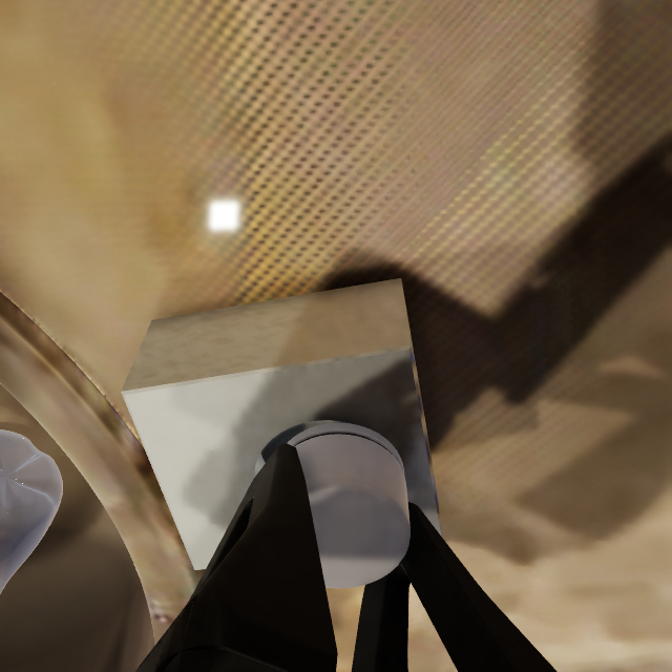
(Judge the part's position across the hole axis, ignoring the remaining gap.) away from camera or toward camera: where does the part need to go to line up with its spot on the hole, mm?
away from camera, 3.6 mm

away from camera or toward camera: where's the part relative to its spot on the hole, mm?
toward camera, 3.6 mm

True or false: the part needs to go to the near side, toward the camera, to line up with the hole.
False

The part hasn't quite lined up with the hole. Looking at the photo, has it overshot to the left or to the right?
It has overshot to the right.

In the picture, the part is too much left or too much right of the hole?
Too much right
